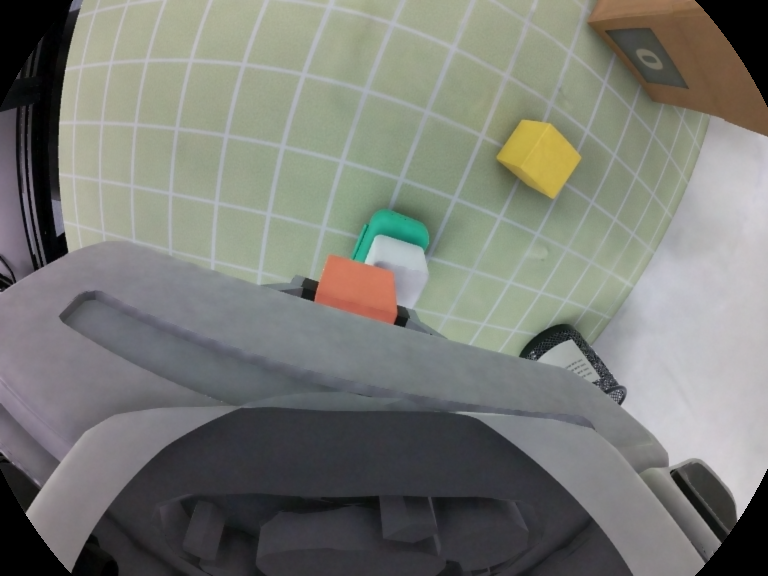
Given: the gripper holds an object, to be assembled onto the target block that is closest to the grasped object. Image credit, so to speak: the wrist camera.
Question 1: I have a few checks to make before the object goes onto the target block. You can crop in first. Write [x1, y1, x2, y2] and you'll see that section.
[220, 120, 470, 370]
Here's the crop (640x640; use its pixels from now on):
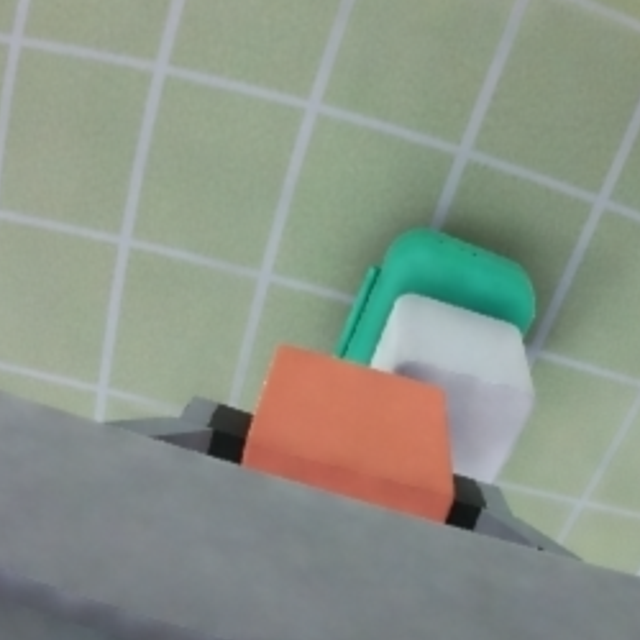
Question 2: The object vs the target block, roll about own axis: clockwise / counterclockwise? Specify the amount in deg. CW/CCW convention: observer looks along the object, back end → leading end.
4.2° counterclockwise
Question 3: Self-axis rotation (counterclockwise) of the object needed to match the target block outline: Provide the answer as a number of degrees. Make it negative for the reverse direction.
-4.2
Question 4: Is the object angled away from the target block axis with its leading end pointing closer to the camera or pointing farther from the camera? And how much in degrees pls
0.9° farther
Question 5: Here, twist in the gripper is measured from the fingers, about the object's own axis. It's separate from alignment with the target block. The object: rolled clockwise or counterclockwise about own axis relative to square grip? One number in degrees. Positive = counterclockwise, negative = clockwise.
3.7
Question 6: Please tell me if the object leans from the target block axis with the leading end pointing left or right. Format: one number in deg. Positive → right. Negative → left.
5.5
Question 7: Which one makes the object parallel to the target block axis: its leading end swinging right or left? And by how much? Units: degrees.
5.5° left
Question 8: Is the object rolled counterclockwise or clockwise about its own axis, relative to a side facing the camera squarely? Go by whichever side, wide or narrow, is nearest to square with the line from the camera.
clockwise
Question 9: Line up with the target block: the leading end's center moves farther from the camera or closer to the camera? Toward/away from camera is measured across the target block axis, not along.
farther
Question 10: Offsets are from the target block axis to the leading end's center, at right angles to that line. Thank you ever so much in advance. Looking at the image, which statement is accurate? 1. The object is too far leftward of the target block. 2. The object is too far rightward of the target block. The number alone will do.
1
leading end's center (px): (342, 436)
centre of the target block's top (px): (443, 437)
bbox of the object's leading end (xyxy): [249, 342, 447, 517]
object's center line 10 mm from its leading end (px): (337, 464)
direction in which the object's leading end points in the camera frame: [0.01, -0.55, 0.84]
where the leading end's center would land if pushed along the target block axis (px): (342, 424)
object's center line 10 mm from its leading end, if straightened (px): (342, 464)
